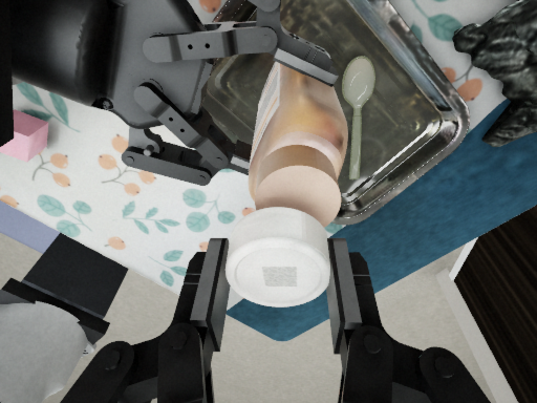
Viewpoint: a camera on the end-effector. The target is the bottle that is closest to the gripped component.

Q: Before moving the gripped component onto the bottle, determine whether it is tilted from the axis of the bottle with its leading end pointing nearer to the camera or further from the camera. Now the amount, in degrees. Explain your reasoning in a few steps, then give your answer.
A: Leading end at [278, 243]
10 mm back along its center line: [278, 261]
If it were straight, that would be at [278, 261]
The difference has a component of 0.8 px further from the camera
At about 1.75 px/mm, that's 0.8 / 1.75 = 0.5 mm
Its back end leans asin(0.5 / 10) = 3° that way, so its leading end points nearer to the camera
=> 3° nearer
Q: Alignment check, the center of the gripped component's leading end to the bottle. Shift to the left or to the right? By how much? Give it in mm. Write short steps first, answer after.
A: Leading end at [278, 243], bottle at [297, 203]
Gap along the axis ≈ 11.2 mm
Pushed straight on, it lands at [279, 226]
Its miss has a component of 19.2 px to the left
Scale that way ≈ 2.28 px/mm
Offset = 19.2 / 2.28 = 8.4 mm
=> 8.4 mm right
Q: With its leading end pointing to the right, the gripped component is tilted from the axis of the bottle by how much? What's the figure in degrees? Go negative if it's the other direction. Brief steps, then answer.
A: Leading end at [278, 243]
10 mm back along its center line: [278, 261]
If it were straight, that would be at [278, 261]
The difference has a component of 0.4 px to the left
At about 2.5 px/mm, that's 0.4 / 2.5 = 0.2 mm
Its back end leans asin(0.2 / 10) = 1° that way, so its leading end points to the right
=> 1
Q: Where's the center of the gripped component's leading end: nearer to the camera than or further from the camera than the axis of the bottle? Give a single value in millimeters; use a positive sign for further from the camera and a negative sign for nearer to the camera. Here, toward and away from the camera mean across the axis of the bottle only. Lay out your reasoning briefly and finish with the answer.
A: Leading end at [278, 243], bottle at [297, 203]
Gap along the axis ≈ 11.2 mm
Pushed straight on, it lands at [279, 226]
Its miss has a component of 23.0 px further from the camera
Scale that way ≈ 1.78 px/mm
Offset = 23.0 / 1.78 = 12.9 mm
=> 12.9
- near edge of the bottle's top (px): [297, 165]
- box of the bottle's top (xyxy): [254, 165, 340, 235]
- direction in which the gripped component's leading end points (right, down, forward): [0.04, -0.63, 0.78]
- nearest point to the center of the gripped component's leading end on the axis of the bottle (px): [298, 219]
